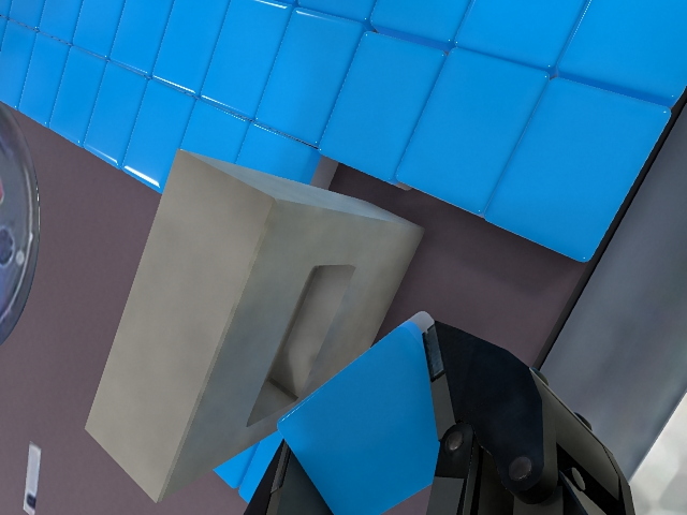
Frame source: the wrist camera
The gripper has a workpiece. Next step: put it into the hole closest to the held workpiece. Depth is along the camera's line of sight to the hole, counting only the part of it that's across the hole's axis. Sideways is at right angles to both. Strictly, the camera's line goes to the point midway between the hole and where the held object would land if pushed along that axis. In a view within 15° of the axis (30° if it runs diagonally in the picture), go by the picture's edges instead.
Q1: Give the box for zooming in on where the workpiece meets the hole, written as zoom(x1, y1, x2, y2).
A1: zoom(140, 160, 460, 480)
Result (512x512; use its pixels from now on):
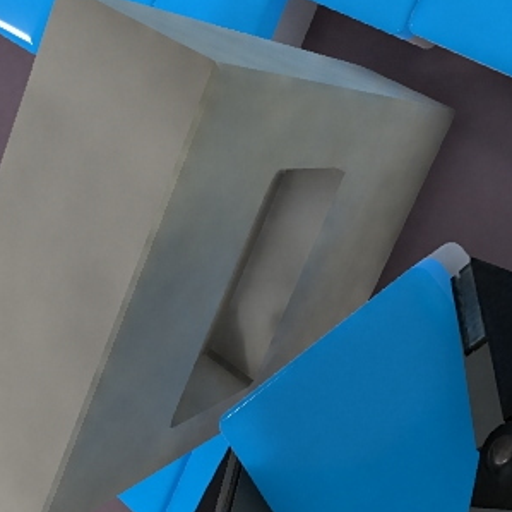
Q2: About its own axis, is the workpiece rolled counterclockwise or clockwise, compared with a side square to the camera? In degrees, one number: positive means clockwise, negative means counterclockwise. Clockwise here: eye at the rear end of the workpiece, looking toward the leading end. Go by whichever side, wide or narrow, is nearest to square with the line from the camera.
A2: -27
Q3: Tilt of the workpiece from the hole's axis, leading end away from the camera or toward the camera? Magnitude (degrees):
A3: Toward, 15°
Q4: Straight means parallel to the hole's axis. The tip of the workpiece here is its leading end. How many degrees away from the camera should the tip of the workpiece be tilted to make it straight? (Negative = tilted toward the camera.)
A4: 15°
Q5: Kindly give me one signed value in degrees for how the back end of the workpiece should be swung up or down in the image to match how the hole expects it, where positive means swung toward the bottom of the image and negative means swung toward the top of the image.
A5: -21°
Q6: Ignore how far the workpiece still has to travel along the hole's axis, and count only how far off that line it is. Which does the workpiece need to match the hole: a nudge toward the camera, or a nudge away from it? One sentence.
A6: It needs a nudge toward the camera.
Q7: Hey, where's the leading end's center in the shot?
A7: (336,327)
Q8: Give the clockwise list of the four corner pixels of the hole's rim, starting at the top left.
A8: (275,169), (347,166), (251,385), (166,431)
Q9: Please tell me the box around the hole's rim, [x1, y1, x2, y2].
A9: [166, 166, 347, 431]
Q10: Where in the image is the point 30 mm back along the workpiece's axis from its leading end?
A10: (435,465)
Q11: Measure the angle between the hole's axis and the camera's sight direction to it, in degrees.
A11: 67°
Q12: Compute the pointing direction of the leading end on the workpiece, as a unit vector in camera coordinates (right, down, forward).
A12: [-0.60, -0.78, 0.21]
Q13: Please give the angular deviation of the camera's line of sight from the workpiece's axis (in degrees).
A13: 89°
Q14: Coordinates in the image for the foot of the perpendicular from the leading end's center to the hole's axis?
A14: (325,334)
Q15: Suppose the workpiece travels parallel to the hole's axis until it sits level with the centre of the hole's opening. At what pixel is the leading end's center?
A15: (274,286)
